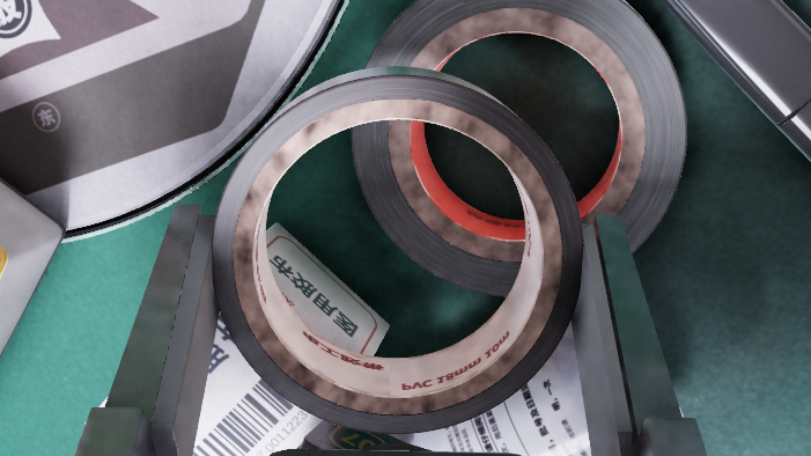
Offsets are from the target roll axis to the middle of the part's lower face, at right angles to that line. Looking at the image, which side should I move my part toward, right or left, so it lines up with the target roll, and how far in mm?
Right, 19.0 mm

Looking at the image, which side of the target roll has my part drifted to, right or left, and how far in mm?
Left, 19.0 mm

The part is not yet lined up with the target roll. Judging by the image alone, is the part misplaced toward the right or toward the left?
Toward the left

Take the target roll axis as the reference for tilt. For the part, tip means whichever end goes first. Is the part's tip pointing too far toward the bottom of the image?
Yes

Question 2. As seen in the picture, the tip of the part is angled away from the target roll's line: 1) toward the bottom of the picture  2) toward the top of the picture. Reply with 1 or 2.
1

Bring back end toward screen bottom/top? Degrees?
Toward screen bottom, 2.0°

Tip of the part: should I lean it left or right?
Right.

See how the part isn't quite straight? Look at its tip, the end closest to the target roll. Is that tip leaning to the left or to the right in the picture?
Left

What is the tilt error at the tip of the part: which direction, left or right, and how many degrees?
Left, 12.3°

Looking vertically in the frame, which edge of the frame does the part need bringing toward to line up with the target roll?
The top edge
